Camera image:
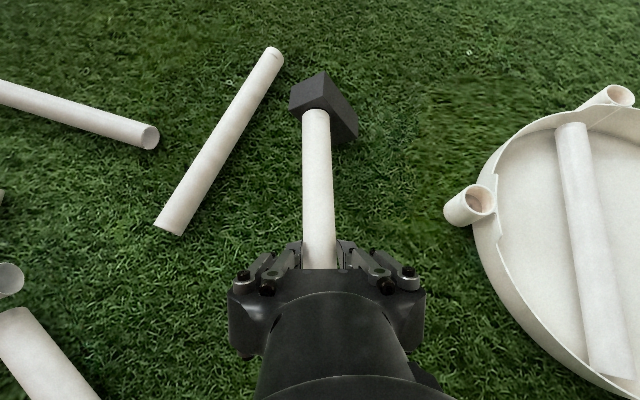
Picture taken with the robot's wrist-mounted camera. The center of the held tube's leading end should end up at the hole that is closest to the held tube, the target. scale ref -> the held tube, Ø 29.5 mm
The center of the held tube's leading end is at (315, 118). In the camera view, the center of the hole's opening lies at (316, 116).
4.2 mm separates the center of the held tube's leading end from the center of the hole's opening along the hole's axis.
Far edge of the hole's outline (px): (316, 125)
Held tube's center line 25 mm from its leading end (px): (316, 137)
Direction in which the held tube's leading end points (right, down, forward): [-0.03, -0.93, 0.36]
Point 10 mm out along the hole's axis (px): (316, 123)
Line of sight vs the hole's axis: 51.1 deg
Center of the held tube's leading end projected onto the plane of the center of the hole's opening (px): (316, 114)
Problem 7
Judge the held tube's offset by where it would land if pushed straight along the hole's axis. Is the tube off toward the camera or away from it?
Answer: toward
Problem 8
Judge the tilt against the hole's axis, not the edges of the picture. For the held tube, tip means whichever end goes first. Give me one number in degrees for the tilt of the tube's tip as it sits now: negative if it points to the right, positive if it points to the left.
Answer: +5.7°
